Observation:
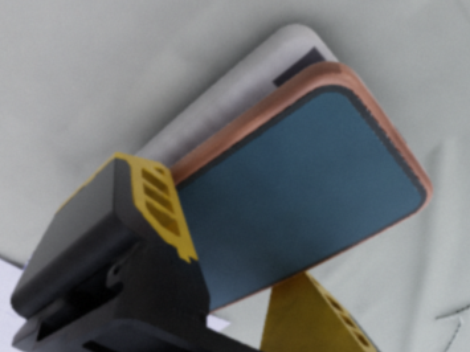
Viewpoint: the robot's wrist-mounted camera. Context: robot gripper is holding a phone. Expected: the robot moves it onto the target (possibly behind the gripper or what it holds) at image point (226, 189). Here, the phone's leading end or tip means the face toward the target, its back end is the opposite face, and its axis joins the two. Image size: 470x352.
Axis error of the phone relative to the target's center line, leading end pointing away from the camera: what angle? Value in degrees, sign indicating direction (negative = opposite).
-6
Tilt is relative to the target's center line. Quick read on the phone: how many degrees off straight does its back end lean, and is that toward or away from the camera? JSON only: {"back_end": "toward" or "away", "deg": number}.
{"back_end": "away", "deg": 6}
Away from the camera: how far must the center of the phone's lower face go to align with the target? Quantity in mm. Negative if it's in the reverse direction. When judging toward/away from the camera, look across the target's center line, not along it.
-8.6
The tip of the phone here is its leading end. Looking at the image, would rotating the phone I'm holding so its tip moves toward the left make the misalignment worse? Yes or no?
No
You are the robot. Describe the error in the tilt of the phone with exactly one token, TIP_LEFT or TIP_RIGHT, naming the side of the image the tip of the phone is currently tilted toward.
TIP_RIGHT
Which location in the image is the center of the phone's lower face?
[227, 226]
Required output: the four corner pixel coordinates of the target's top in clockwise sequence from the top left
[82, 227], [307, 35], [392, 142], [174, 287]
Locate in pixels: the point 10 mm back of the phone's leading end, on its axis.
[227, 244]
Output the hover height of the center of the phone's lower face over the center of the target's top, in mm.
14.8 mm
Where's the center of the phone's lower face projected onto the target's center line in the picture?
[226, 211]
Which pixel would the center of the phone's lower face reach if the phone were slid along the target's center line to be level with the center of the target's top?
[227, 204]
